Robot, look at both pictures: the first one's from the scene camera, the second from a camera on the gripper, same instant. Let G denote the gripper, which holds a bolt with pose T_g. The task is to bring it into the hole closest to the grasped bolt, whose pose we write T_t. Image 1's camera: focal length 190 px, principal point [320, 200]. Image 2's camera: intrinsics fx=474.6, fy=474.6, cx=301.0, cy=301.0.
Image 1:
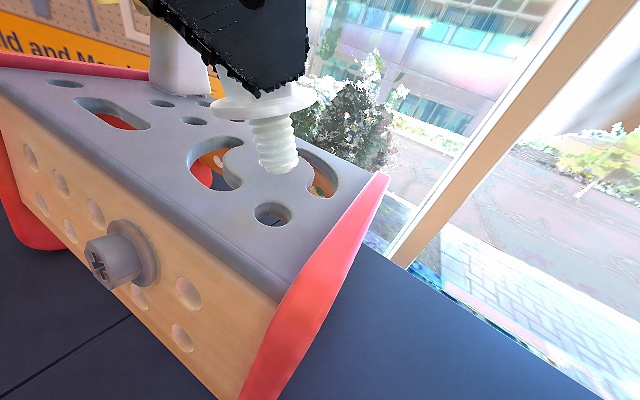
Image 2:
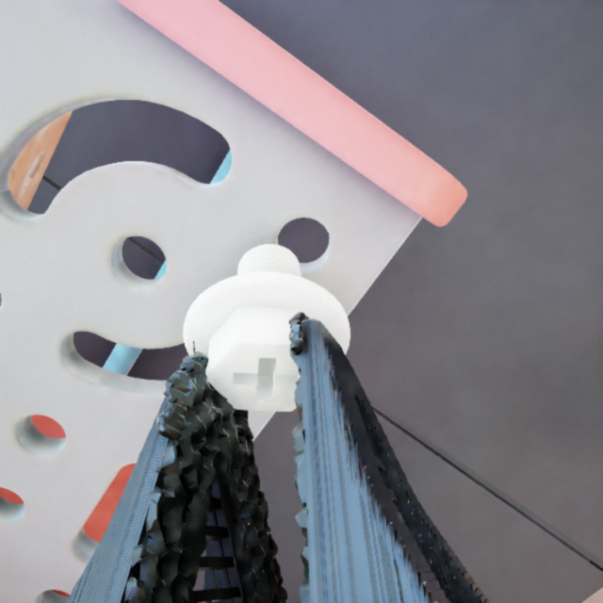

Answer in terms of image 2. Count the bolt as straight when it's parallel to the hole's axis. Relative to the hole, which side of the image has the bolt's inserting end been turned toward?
Left
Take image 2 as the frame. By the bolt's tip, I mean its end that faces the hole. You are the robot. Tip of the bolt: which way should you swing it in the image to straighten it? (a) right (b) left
a
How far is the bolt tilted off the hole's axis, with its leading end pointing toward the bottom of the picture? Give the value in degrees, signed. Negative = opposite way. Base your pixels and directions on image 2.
-22
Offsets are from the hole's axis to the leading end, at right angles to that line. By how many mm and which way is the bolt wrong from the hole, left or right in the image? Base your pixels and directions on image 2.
8.1 mm left
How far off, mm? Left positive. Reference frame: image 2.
8.1 mm
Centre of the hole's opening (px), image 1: [273, 213]
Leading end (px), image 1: [282, 166]
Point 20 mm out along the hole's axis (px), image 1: [282, 172]
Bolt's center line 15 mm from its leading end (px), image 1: [273, 129]
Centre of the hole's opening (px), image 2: [303, 245]
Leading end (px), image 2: [270, 263]
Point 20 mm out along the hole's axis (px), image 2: [303, 265]
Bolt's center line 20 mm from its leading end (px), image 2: [268, 321]
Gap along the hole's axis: 18.1 mm
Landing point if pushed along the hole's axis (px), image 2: [274, 245]
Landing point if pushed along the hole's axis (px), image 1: [274, 201]
